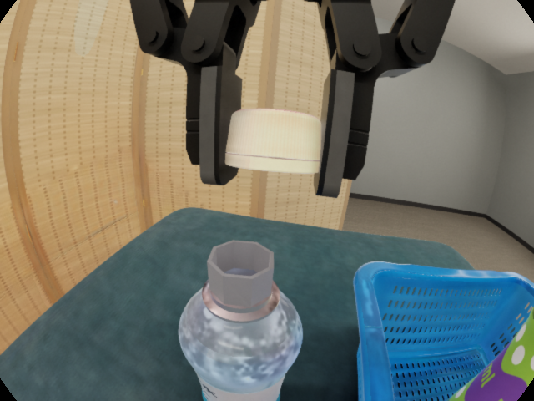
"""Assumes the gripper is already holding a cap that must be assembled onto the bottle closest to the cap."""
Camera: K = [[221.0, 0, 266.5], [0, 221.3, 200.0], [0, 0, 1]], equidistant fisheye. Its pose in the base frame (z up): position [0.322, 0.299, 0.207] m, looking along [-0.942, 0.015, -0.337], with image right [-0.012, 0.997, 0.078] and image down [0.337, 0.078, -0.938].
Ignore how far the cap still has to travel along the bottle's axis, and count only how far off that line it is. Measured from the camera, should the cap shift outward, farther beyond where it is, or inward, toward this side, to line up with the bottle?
Inward

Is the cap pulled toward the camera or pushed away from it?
pushed

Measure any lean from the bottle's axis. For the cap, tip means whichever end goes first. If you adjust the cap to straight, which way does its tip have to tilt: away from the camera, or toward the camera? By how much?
Away from the camera, 6 degrees

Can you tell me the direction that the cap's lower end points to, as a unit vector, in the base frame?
[0.10, 0.00, -0.99]

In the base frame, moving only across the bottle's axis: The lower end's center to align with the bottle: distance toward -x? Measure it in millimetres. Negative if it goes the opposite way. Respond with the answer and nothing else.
-4

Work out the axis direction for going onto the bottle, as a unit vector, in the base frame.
[0.00, 0.00, -1.00]

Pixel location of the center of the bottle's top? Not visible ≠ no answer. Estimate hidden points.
[241, 257]

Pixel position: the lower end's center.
[272, 166]

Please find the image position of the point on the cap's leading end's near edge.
[275, 172]

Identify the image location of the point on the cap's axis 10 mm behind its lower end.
[274, 136]

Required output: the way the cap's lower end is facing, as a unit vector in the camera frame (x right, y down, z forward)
[-0.08, 0.97, 0.24]

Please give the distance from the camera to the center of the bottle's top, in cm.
8.3 cm

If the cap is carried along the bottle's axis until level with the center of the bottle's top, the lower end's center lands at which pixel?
[264, 253]
